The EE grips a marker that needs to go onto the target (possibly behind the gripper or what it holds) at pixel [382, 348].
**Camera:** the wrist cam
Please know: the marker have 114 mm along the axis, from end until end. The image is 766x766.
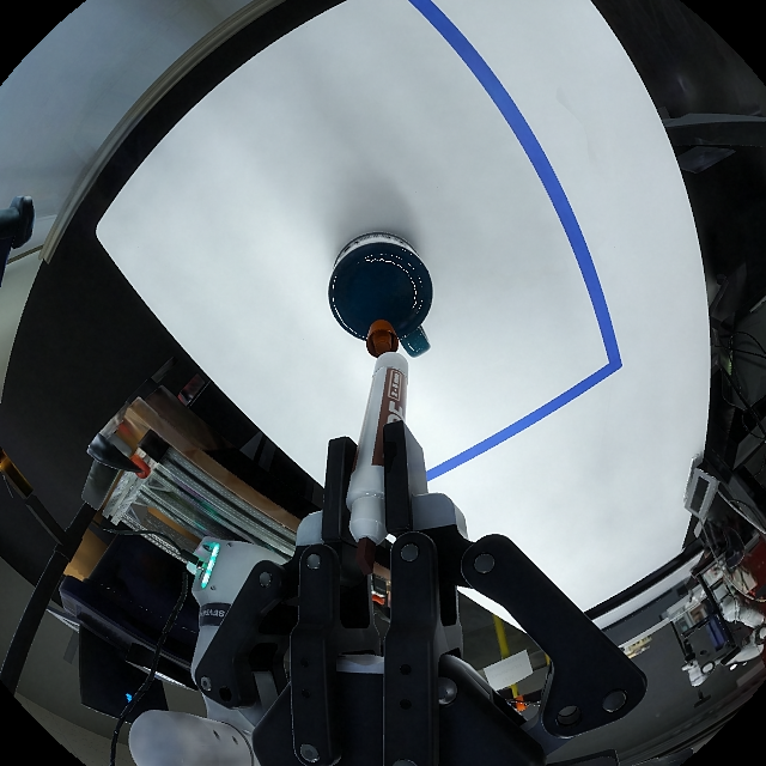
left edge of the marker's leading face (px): (375,367)
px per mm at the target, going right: 1.8
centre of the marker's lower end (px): (391,366)
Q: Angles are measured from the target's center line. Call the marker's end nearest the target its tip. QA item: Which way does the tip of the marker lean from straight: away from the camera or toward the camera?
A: The tip leans 2° toward the camera.
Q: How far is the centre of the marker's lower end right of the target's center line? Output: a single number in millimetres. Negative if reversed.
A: 3.6
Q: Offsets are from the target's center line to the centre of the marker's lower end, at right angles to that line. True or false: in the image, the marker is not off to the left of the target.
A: True
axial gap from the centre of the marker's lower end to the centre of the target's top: 10.7 mm
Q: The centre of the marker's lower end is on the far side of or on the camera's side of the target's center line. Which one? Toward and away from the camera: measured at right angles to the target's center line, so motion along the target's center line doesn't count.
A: far side
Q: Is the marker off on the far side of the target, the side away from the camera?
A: Yes
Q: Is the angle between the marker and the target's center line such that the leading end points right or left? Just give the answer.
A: right
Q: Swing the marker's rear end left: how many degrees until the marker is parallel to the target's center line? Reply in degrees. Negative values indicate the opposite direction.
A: -8
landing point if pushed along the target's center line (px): (390,358)
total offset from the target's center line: 7.6 mm
